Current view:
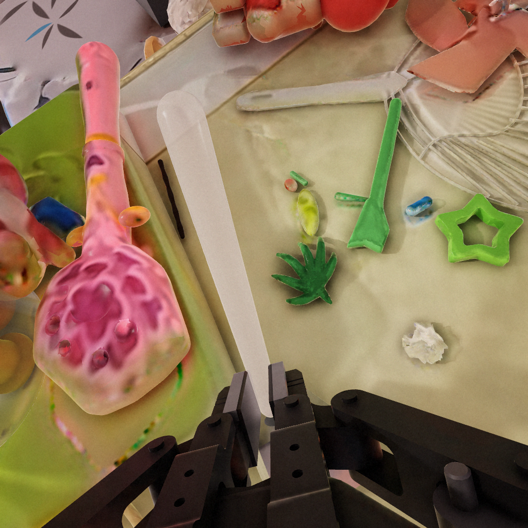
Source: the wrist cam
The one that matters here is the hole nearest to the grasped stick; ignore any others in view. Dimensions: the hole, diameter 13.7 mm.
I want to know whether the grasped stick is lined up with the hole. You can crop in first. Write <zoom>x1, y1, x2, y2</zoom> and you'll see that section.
<zoom>200, 340, 310, 450</zoom>
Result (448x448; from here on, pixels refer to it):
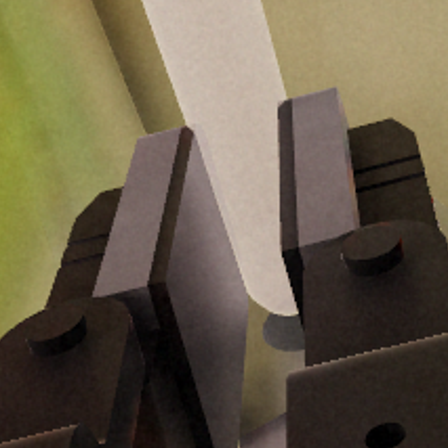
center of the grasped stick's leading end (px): (298, 305)
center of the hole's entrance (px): (318, 312)
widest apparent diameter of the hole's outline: 121 px
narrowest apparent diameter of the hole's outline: 60 px
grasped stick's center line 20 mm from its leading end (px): (249, 146)
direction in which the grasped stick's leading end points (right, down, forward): [0.28, 0.95, 0.15]
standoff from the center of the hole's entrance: 2.0 mm
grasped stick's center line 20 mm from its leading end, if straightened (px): (237, 144)
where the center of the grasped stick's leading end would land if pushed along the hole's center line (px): (304, 321)
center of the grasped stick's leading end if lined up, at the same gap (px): (312, 296)

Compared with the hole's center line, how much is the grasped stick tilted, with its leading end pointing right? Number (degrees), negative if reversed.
-3

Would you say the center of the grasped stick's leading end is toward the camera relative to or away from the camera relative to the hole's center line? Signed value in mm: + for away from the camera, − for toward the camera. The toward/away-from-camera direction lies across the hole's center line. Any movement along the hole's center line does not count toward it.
-0.5

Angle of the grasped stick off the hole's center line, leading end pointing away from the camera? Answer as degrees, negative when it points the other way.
5
